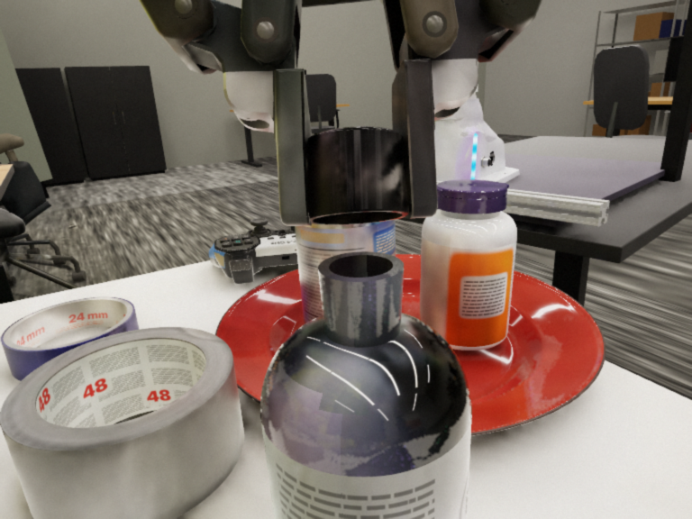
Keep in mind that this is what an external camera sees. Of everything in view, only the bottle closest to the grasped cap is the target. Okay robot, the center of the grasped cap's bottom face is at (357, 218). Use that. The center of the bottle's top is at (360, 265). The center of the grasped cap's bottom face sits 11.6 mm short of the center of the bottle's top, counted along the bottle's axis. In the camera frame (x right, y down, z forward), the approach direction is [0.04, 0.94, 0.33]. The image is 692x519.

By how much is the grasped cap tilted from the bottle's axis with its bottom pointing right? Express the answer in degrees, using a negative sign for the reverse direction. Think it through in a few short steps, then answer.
Bottom at (357, 218)
20 mm back along its center line: (352, 142)
If it were straight, that would be at (354, 139)
The difference has a component of 2.2 px left
At about 3.97 px/mm, that's 2.2 / 3.97 = 0.6 mm
Its upper end leans asin(0.6 / 20) = 2° that way, so its bottom points right
Answer: 2
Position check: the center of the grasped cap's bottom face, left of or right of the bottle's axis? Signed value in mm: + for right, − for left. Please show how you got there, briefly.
Bottom at (357, 218), bottle at (360, 265)
Gap along the axis ≈ 11.6 mm
Pushed straight on, it lands at (358, 260)
Its miss has a component of 1.7 px left
Scale that way ≈ 3.8 px/mm
Offset = 1.7 / 3.8 = 0.4 mm
Answer: -0.4
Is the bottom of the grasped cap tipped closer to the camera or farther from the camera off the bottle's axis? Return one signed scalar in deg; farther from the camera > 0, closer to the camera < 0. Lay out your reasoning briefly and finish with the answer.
If it were straight, the grasped cap would be seen about 75° from end-on
It's seen about 97° from end-on
Its upper end leans 97 - 75 = 22° farther from the camera, so its bottom points closer to the camera
Answer: -22
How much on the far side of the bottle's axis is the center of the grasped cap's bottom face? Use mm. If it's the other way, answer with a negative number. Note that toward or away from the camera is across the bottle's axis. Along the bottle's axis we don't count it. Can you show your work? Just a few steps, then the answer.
Bottom at (357, 218), bottle at (360, 265)
Gap along the axis ≈ 11.6 mm
Pushed straight on, it lands at (358, 260)
Its miss has a component of 4.5 px farther from the camera
Scale that way ≈ 1.3 px/mm
Offset = 4.5 / 1.3 = 3.5 mm
Answer: 3.5
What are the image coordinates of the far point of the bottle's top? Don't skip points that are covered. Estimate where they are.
(360, 251)
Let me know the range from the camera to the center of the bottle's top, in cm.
12.3 cm
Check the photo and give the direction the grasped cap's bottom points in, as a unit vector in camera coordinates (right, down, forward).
[0.06, 1.00, -0.03]
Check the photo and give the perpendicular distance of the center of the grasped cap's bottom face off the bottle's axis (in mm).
3.5 mm
